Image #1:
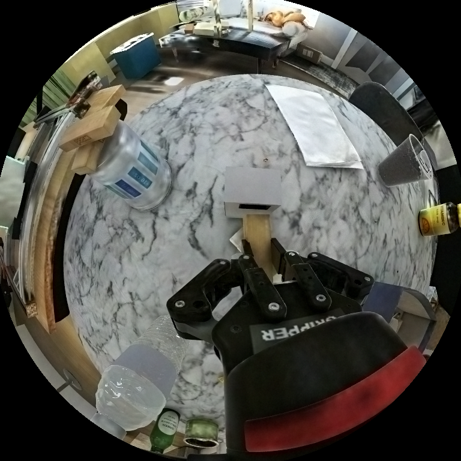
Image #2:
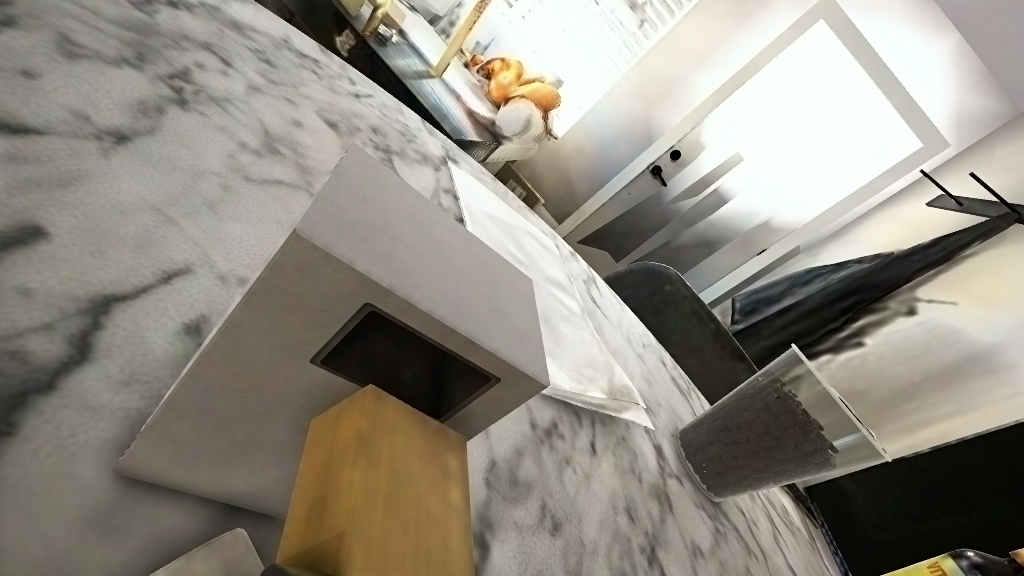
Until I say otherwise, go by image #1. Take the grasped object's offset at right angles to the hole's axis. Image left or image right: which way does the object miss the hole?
Image right

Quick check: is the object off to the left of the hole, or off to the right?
It's off to the right.

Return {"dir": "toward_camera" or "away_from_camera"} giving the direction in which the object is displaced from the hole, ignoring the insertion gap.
{"dir": "away_from_camera"}

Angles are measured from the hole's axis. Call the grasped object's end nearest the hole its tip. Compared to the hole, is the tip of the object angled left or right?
Left.
